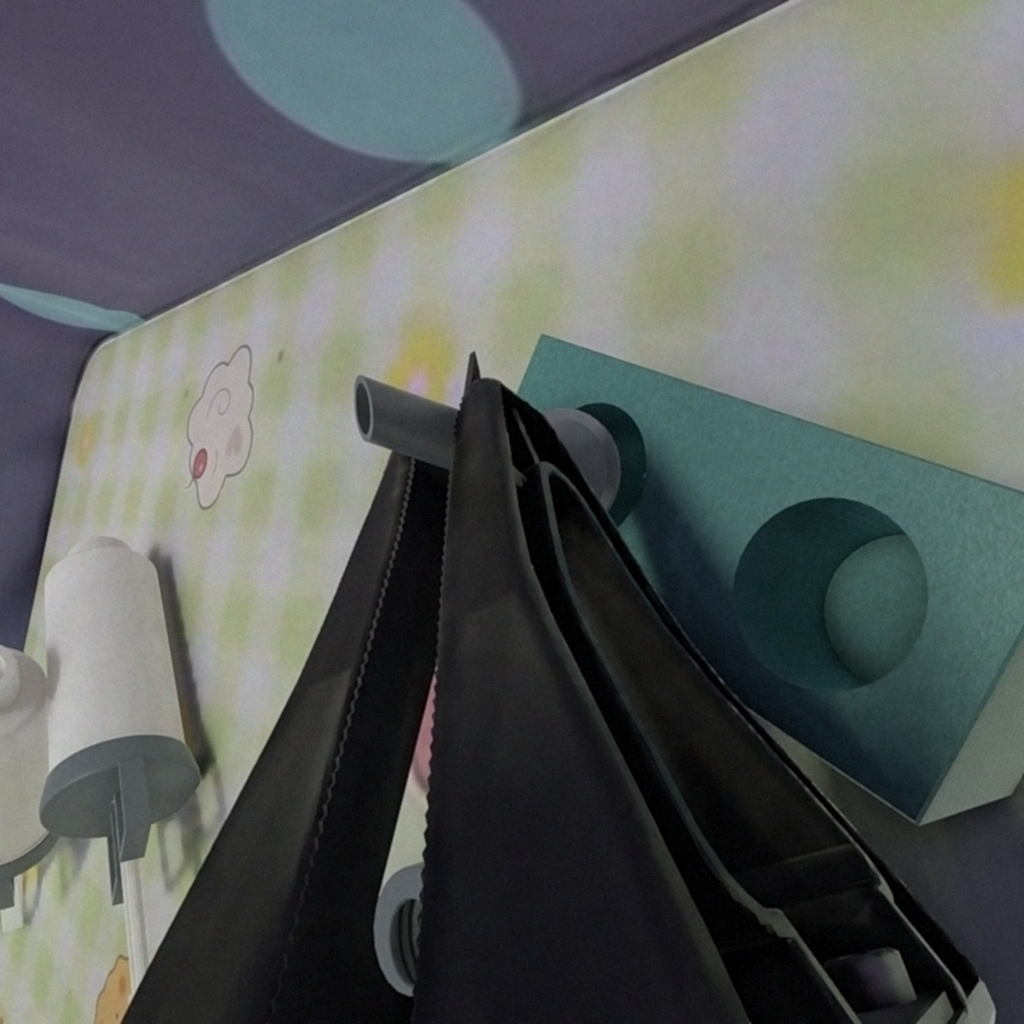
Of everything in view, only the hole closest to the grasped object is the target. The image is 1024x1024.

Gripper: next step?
Swing the grasped object's tail end 17° farther from the camera, pivoting on its leading end. Move the grasped object 1.6 mm up in the image. Then slide it straight in.
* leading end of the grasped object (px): (557, 474)
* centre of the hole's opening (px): (585, 473)
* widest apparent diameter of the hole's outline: 146 px
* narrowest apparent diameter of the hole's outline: 109 px
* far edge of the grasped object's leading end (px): (504, 456)
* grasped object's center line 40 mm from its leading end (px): (397, 420)
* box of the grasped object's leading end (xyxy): [500, 409, 620, 541]
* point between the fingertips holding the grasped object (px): (467, 432)
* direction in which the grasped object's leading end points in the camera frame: [0.49, 0.10, 0.87]
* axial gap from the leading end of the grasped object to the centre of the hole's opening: 6.4 mm
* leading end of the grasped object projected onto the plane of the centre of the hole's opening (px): (584, 483)
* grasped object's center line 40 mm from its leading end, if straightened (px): (332, 402)
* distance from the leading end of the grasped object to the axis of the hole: 1.6 mm
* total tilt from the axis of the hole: 17°
